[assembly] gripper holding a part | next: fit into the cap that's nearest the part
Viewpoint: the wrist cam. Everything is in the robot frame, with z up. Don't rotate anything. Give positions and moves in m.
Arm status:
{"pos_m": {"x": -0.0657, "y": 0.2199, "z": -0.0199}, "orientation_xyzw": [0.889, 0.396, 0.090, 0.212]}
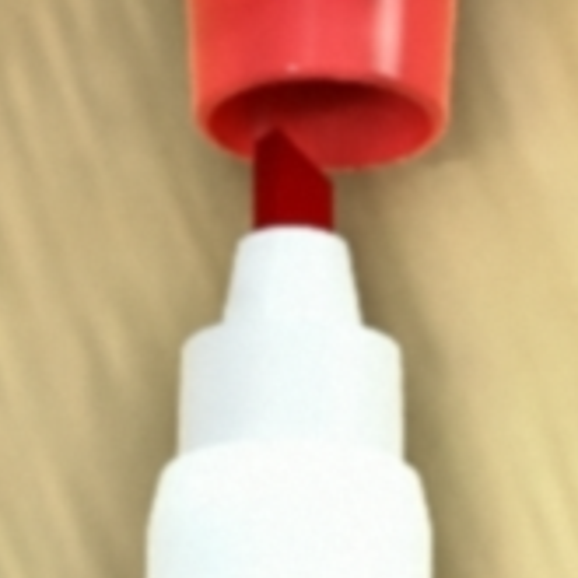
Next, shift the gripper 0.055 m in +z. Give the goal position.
{"x": -0.0657, "y": 0.2199, "z": 0.0351}
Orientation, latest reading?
[0.889, 0.396, 0.090, 0.212]
